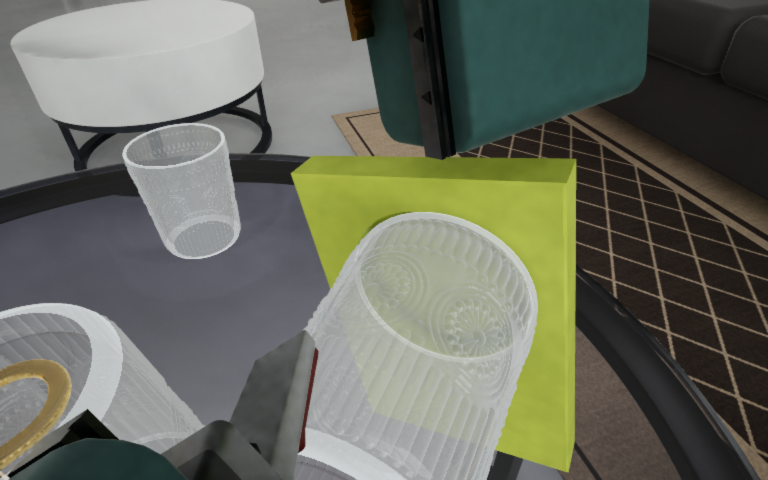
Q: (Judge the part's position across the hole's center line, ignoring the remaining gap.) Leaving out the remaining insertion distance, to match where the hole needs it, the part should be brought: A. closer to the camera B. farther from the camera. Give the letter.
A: B
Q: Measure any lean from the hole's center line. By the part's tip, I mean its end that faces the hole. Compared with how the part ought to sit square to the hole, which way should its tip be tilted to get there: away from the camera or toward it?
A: Toward it
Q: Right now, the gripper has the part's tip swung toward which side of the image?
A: Left
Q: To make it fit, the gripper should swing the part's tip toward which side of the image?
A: Right
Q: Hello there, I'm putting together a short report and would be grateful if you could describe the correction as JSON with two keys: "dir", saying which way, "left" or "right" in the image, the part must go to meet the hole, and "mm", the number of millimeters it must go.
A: {"dir": "left", "mm": 2.8}
